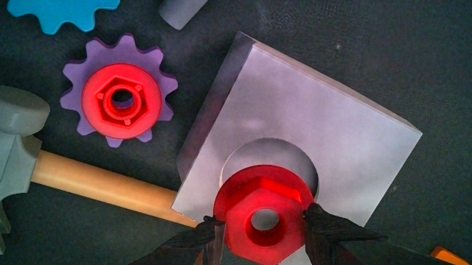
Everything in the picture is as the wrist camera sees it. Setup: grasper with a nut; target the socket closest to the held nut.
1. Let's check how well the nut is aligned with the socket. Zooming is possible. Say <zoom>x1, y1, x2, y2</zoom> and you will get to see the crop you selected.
<zoom>150, 55, 360, 265</zoom>
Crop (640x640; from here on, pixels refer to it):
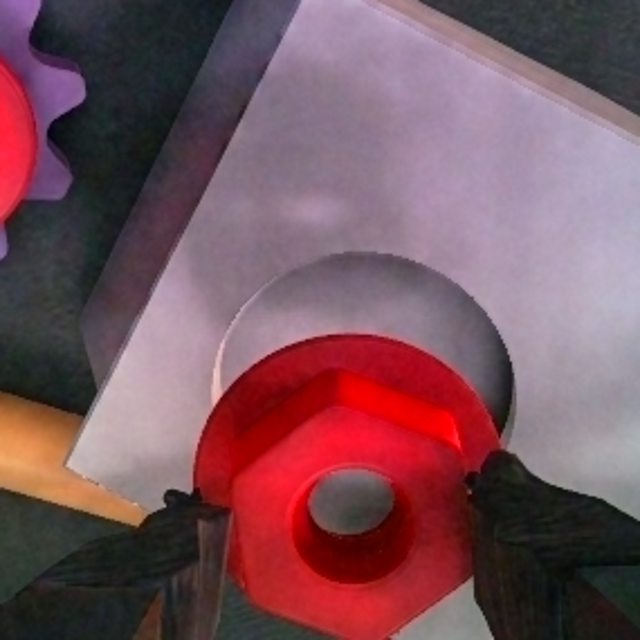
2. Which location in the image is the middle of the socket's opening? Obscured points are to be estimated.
(362, 399)
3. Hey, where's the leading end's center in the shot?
(348, 479)
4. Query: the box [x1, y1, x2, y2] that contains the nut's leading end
[194, 331, 503, 621]
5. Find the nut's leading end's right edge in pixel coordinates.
(501, 498)
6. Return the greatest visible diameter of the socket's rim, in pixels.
305 px
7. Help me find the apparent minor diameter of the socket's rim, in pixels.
287 px
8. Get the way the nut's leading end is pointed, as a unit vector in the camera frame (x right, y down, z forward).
[0.02, -0.22, 0.98]
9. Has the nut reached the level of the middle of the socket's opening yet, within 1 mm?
No
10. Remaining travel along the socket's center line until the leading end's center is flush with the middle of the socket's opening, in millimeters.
26 mm
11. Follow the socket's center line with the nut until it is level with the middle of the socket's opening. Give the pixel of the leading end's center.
(359, 403)
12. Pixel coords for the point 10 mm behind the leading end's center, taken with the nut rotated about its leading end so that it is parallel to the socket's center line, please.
(342, 515)
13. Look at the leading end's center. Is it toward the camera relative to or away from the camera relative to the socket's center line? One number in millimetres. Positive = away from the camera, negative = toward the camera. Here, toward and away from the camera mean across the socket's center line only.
1
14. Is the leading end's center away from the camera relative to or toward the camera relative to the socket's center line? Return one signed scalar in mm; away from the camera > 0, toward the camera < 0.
1
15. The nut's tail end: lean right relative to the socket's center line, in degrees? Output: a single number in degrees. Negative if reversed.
6
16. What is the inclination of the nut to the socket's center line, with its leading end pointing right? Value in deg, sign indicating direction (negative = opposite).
-6
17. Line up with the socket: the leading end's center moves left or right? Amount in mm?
0 mm
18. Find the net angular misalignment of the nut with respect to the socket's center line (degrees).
6°
